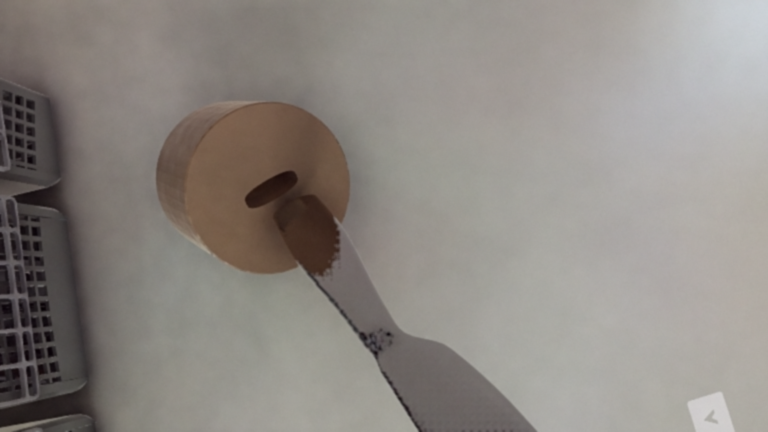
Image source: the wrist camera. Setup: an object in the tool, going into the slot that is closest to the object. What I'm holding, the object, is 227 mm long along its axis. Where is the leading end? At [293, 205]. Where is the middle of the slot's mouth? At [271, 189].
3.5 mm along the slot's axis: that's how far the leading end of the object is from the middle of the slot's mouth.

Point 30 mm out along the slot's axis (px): [300, 198]
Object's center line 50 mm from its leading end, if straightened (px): [348, 224]

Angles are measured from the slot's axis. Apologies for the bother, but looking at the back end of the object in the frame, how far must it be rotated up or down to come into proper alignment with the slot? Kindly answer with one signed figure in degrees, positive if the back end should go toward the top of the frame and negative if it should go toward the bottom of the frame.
+12°

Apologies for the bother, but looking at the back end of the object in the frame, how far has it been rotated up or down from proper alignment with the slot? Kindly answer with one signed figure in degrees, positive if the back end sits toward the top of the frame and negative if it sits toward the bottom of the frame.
-12°
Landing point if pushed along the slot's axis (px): [290, 204]

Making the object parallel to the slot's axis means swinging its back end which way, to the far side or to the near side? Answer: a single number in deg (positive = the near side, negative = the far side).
-5

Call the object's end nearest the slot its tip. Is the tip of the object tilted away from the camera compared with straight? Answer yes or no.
yes
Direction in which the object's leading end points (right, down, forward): [-0.31, -0.31, 0.90]

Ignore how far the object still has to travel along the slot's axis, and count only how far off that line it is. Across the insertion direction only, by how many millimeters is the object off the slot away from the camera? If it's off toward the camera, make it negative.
+9 mm
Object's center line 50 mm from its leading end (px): [325, 252]
